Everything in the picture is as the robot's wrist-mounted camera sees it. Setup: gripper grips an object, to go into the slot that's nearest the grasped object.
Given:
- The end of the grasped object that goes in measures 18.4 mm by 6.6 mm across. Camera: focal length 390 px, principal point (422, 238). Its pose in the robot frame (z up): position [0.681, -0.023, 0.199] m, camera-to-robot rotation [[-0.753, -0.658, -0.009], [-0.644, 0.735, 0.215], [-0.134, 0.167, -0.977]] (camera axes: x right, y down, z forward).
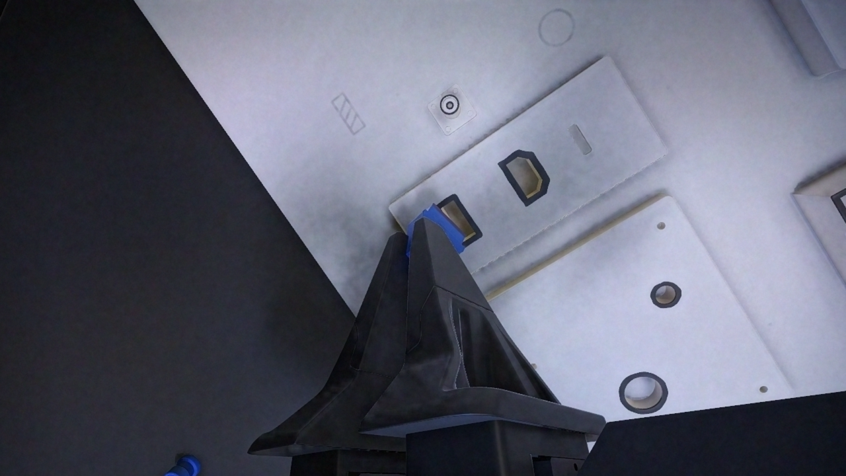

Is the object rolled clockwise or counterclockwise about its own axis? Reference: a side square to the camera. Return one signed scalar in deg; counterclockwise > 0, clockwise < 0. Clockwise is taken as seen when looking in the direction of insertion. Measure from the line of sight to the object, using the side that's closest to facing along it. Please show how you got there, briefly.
Across its leading end, its midline runs from (428, 207) to (460, 239)
Square to the camera, that would run from (425, 211) to (464, 236)
So it's rolled about 14° clockwise
So: -14

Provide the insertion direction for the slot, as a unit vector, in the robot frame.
[0.00, 0.00, -1.00]

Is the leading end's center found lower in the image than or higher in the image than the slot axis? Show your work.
Leading end at (444, 223), slot at (458, 221)
Gap along the axis ≈ 28.3 mm
Pushed straight in, it lands at (449, 215)
Its miss has a component of 5.4 px up in the image
Scale that way ≈ 2.1 px/mm
Offset = 5.4 / 2.1 = 2.6 mm
So: Higher

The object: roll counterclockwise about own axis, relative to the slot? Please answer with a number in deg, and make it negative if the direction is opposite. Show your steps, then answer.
Across its leading end, its midline runs from (428, 207) to (460, 239)
Matched to the slot, that would run from (431, 205) to (458, 241)
So it's rolled about 10° counterclockwise
So: +10

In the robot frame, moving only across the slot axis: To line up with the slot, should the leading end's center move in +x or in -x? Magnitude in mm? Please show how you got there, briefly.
Move right ≈ 4.1 mm, along [-0.76, -0.65, 0.00]
Move down in the image ≈ 2.6 mm, along [-0.65, 0.76, 0.00]
x: 4.1 × -0.76 + 2.6 × -0.65 = -4.8 mm
So: -x, 4.8 mm

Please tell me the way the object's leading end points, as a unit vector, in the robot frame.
[0.06, -0.42, -0.91]

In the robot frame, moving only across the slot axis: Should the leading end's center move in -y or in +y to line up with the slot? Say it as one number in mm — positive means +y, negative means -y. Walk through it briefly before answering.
Move right ≈ 4.1 mm, along [-0.76, -0.65, 0.00]
Move down in the image ≈ 2.6 mm, along [-0.65, 0.76, 0.00]
y: 4.1 × -0.65 + 2.6 × 0.76 = -0.7 mm
So: -0.7

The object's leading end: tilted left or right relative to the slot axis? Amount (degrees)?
Hard to tell from this view: probably between 3° left and 31° right. I'd look again from closer, or from another side.

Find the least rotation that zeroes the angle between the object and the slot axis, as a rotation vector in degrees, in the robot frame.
[25, 4, 0]

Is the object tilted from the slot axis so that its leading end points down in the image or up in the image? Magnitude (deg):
Can't tell exactly from this view: somewhere between 29° up and 6° down. A closer look or another angle would help.

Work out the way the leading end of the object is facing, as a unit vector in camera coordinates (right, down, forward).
[0.35, -0.50, 0.79]
